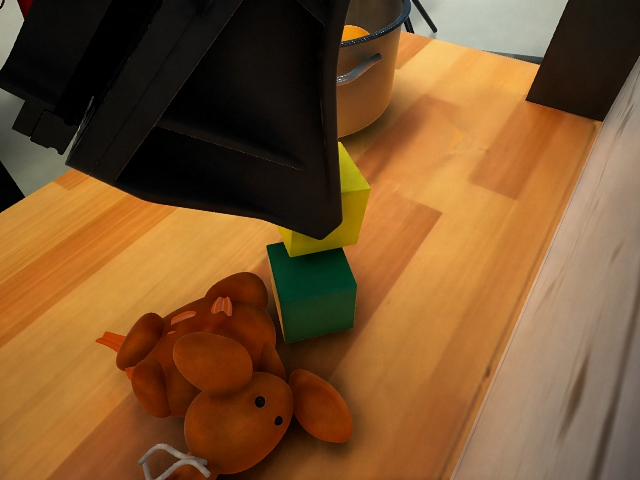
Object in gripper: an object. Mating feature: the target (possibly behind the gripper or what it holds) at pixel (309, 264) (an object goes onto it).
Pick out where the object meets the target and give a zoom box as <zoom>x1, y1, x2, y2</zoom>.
<zoom>210, 100, 440, 330</zoom>
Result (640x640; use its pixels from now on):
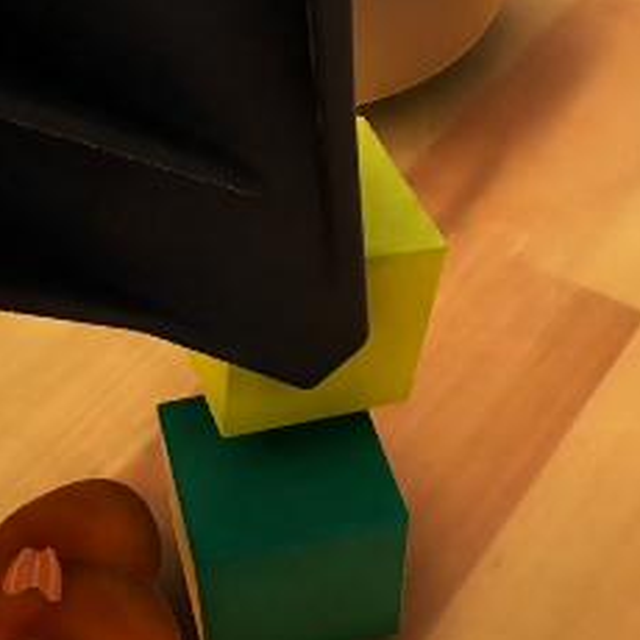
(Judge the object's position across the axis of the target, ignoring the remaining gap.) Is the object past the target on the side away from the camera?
Yes
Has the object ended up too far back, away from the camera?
Yes
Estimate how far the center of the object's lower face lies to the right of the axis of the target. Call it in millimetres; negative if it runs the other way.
+1
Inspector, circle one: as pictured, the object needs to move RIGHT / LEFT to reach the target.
Left
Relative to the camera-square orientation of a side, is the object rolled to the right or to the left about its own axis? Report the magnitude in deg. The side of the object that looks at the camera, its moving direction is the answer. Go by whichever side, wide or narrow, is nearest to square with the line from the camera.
25° right
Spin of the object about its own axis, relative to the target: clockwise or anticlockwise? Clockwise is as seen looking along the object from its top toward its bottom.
Anticlockwise
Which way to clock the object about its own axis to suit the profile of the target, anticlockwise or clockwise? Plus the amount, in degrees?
6° clockwise
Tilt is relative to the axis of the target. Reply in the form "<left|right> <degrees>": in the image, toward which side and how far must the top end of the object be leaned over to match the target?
left 7
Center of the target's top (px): (278, 457)
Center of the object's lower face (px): (283, 348)
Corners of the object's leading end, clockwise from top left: (162, 297), (336, 269), (410, 402), (221, 440)
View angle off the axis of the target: 40°
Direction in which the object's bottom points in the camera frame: [-0.11, 0.68, 0.72]
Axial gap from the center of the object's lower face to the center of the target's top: 3 mm
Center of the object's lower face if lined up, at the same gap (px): (277, 442)
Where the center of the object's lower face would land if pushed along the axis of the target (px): (283, 363)
